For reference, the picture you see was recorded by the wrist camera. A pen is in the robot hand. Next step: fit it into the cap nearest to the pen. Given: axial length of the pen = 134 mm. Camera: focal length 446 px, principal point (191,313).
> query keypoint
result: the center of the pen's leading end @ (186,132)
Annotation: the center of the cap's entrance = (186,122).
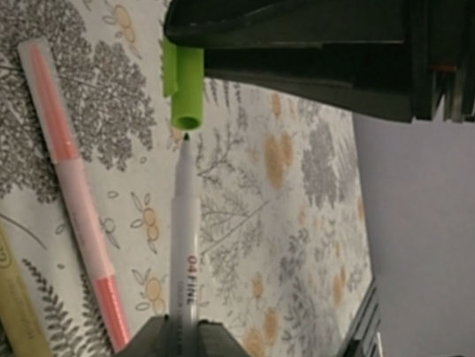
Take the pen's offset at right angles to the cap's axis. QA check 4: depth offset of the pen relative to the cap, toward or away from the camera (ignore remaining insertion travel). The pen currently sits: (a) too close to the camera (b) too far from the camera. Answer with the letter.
a

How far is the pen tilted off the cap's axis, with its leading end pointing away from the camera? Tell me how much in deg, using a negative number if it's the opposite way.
-3

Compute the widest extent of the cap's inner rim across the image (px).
24

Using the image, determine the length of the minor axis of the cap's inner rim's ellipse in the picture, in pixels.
13

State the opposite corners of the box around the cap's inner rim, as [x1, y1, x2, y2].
[174, 116, 198, 129]

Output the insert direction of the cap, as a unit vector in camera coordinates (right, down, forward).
[0.01, -1.00, 0.10]

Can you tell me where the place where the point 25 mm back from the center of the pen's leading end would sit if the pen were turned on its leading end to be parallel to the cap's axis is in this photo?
(186,203)

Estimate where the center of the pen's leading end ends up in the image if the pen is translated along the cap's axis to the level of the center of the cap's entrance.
(186,120)
